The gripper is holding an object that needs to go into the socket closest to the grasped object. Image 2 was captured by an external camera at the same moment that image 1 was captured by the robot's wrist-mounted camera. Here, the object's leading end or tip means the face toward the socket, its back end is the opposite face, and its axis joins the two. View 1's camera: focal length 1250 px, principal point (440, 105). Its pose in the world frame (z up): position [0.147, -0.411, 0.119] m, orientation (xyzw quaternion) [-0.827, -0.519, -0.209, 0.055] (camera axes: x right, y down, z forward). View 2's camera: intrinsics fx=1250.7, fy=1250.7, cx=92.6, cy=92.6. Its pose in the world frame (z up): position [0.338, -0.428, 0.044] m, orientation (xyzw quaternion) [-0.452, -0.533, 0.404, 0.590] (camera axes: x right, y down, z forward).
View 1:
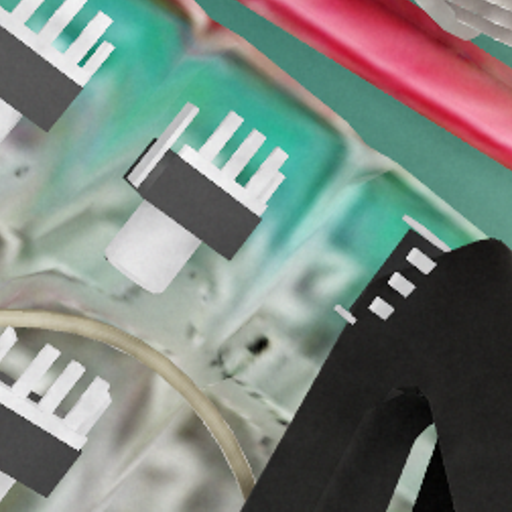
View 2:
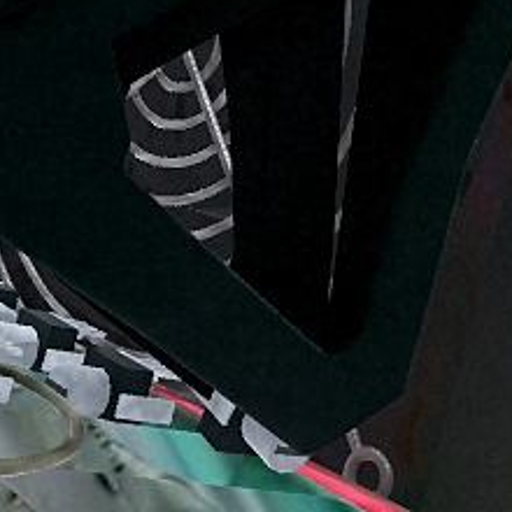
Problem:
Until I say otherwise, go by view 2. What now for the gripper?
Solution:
Tilt the object's back end 9° left and 12° farther from the camera, pivoting on its leading end. Shift the object 2.4 mm left and 2.5 mm closer to the camera. Then push it straight in.
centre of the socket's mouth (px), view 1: (366, 305)
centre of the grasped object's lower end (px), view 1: (394, 280)
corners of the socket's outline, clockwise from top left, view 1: (373, 152), (502, 261), (359, 453), (217, 353)
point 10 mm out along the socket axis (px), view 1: (405, 335)
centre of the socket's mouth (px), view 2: (212, 459)
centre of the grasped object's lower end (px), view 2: (237, 443)
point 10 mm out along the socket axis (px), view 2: (234, 376)
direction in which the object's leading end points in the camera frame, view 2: [-0.37, 0.91, 0.20]
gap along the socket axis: 2.2 mm
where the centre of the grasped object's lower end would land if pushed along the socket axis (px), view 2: (233, 461)
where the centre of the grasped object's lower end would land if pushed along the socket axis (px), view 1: (385, 274)
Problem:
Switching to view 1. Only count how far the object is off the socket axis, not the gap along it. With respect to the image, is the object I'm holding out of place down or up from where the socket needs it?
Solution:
up
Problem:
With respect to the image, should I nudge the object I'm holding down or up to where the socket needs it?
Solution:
down
